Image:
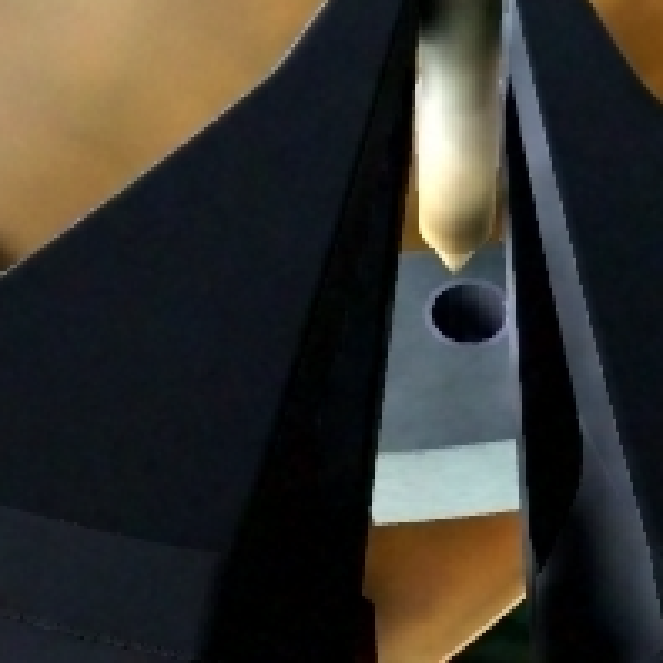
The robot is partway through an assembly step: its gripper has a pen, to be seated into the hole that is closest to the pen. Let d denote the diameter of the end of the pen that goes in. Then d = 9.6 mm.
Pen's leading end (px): (454, 269)
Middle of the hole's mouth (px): (469, 312)
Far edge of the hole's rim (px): (469, 283)
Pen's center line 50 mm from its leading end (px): (459, 61)
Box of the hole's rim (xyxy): [431, 283, 507, 343]
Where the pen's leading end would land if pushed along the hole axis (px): (454, 277)
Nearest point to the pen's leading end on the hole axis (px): (469, 305)

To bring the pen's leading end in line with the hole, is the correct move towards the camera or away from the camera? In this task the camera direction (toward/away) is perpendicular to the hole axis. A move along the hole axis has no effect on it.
Towards

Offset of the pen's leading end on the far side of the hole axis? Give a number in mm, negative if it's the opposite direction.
6

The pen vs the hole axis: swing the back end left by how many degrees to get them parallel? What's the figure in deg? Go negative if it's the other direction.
1
